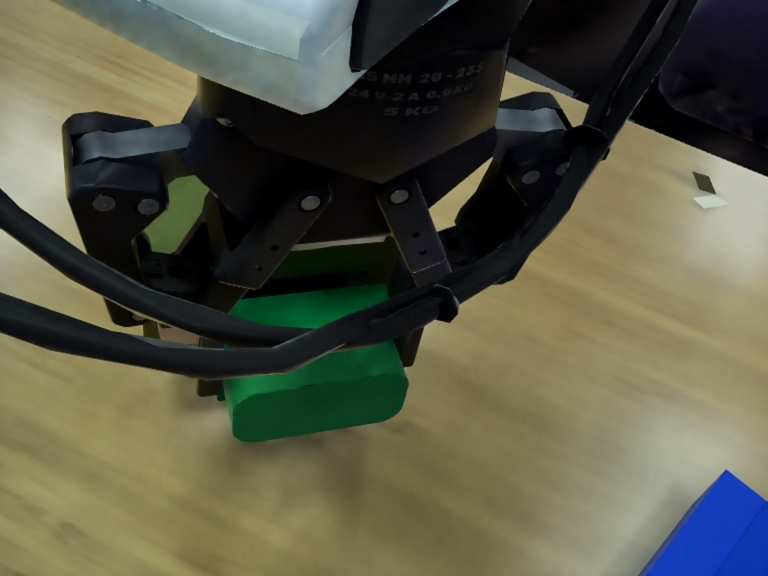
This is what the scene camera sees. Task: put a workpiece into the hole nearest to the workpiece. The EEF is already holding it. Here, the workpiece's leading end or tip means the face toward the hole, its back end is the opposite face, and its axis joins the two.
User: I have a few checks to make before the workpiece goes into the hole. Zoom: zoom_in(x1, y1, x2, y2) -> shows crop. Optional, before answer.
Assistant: zoom_in(110, 120, 460, 470)
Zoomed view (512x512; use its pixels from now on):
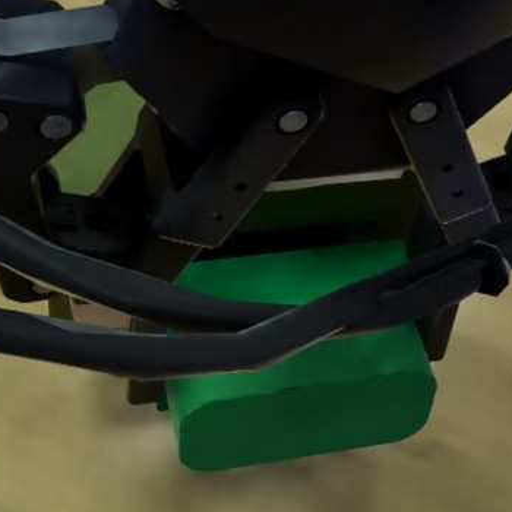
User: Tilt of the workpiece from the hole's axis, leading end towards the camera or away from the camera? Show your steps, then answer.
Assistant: If it were straight, the workpiece would be seen about 55° from end-on
It's seen about 51° from end-on
Its back end leans 55 - 51 = 4° towards the camera, so its leading end points away from the camera
Final answer: away
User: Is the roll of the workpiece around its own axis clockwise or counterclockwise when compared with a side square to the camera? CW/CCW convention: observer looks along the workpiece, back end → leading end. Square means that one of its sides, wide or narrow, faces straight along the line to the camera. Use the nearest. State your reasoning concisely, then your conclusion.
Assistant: Across its leading end, its midline runs from [144, 311] to [394, 280]
Square to the camera, that would run from [148, 331] to [395, 259]
So it's rolled about 15° clockwise
Final answer: clockwise
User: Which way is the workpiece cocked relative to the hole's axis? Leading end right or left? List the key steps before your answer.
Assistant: Leading end at [273, 295]
30 mm back along its center line: [301, 391]
If it were straight, that would be at [298, 396]
The difference has a component of 3.7 px right
At about 4.3 px/mm, that's 3.7 / 4.3 = 0.9 mm
Its back end leans asin(0.9 / 30) = 2° that way, so its leading end points left
Final answer: left
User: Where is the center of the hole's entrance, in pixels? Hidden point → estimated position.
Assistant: [244, 273]
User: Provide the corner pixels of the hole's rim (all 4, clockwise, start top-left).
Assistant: [114, 243], [378, 219], [358, 299], [113, 325]
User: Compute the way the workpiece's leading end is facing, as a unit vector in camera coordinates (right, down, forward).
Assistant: [-0.28, -0.72, 0.64]
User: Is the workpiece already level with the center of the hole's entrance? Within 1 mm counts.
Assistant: no
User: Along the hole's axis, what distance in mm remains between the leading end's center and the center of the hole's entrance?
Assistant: 8.7 mm
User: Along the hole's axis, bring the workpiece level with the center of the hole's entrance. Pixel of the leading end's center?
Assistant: [266, 268]
